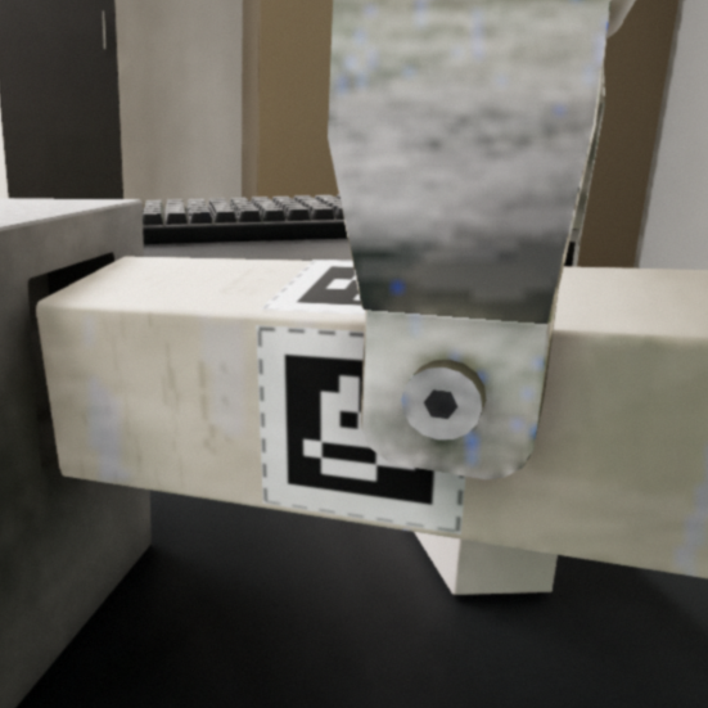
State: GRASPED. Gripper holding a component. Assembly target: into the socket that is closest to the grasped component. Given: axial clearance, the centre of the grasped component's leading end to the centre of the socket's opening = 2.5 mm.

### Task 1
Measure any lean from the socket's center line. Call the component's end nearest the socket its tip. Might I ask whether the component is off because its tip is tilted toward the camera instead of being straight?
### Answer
No
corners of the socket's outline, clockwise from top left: (27, 279), (113, 251), (120, 410), (41, 469)
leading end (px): (92, 361)

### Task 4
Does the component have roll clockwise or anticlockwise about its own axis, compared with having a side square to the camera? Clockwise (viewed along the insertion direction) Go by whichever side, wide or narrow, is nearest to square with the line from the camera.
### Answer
anticlockwise

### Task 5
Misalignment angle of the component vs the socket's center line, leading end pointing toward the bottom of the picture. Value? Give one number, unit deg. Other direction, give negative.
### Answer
0
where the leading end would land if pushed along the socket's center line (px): (79, 359)
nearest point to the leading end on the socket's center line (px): (92, 354)
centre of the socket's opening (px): (79, 353)
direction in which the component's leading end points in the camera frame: [-0.90, -0.10, 0.42]

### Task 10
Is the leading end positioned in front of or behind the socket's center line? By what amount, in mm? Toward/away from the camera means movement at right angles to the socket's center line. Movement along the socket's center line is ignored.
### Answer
behind, 0.1 mm
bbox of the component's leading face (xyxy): [31, 255, 138, 477]

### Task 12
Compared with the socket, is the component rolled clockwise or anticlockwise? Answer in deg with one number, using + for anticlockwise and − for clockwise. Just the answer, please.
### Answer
6

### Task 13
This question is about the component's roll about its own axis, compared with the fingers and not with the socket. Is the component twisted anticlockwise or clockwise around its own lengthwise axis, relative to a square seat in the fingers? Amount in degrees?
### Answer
anticlockwise, 6°
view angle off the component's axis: 60°
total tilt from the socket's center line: 4°
